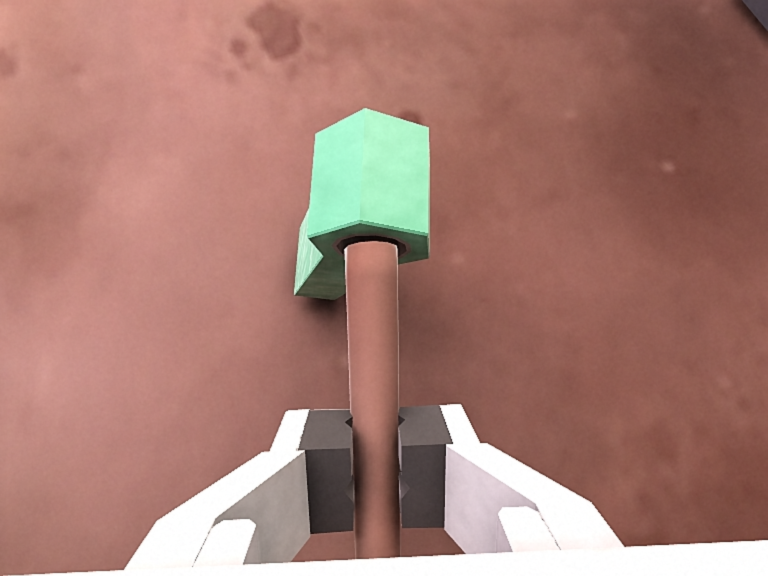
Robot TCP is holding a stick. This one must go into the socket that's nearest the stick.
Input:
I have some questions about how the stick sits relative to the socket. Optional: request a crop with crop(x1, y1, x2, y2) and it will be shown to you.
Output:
crop(200, 210, 520, 530)
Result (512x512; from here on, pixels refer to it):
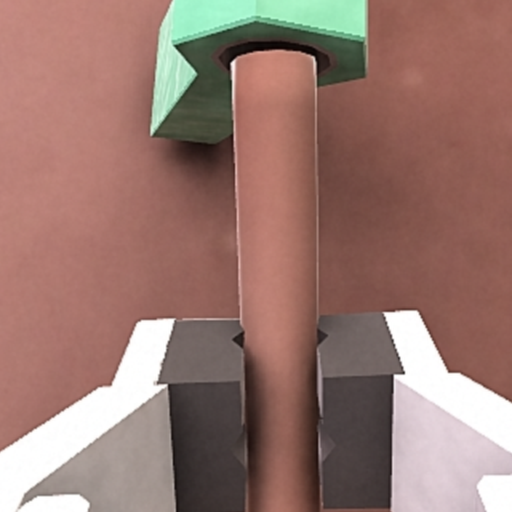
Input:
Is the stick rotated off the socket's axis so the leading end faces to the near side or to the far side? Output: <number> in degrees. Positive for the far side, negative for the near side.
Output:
-4
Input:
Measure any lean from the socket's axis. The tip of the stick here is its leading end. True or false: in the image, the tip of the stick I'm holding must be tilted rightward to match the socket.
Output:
True
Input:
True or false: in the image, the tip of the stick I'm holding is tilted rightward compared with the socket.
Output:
False
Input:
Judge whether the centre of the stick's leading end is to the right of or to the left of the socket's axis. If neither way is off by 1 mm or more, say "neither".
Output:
neither
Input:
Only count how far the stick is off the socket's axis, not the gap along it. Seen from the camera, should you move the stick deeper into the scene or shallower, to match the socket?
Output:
Deeper
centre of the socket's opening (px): [274, 62]
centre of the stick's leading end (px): [273, 62]
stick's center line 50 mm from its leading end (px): [285, 447]
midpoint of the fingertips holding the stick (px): [280, 355]
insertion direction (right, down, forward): [0.03, -0.97, 0.24]
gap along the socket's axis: 3 mm
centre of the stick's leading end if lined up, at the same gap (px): [274, 79]
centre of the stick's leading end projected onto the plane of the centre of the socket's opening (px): [274, 44]
